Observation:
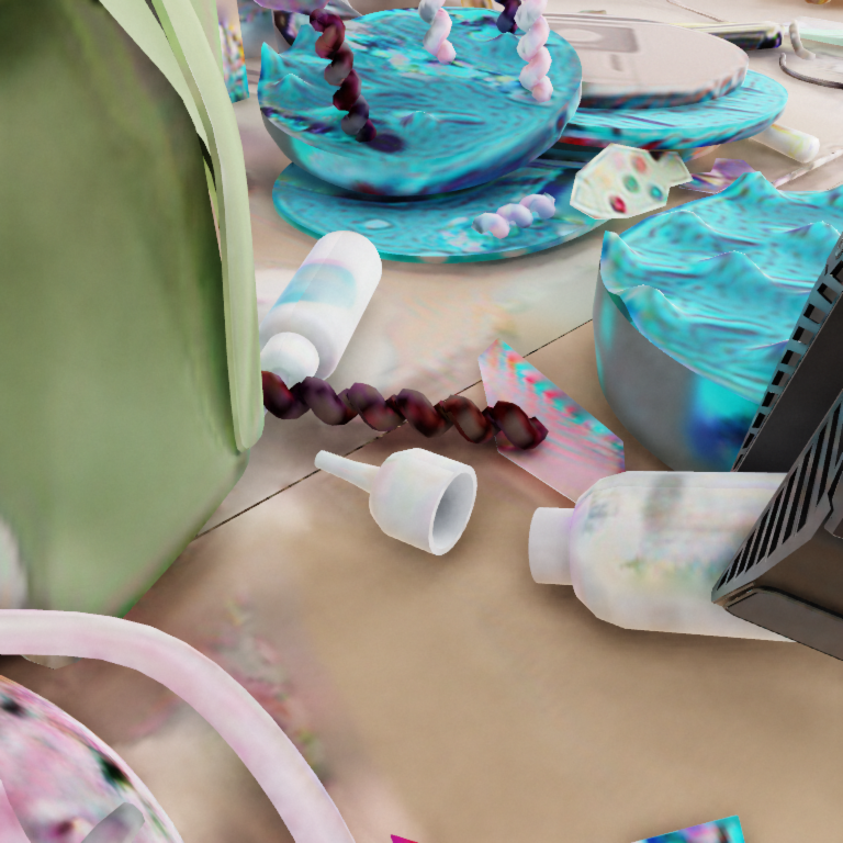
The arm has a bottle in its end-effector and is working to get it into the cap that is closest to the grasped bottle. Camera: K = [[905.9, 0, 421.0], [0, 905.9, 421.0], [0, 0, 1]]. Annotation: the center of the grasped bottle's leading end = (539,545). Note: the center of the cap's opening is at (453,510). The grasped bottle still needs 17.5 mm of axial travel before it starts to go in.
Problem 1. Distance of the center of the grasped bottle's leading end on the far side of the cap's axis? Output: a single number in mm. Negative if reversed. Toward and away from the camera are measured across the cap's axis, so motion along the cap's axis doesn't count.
7.5
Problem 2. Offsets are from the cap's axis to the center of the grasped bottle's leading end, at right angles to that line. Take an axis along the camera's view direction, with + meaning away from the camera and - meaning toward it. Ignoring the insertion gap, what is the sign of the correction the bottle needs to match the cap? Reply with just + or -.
-
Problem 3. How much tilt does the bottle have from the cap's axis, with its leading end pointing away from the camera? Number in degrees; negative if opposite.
-0.3
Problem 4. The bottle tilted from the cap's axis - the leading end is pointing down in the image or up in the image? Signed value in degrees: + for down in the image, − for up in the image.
18.0
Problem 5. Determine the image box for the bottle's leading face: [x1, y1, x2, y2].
[528, 507, 549, 582]
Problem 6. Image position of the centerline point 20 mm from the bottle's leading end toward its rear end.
(637,549)
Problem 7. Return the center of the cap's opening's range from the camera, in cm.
19.0 cm
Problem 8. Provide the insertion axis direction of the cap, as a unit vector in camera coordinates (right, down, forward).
[-0.85, -0.29, 0.45]
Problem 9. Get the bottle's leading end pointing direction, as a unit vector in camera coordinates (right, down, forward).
[-0.92, 0.01, 0.40]
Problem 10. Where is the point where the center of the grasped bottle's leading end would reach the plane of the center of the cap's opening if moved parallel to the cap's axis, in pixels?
(465,516)
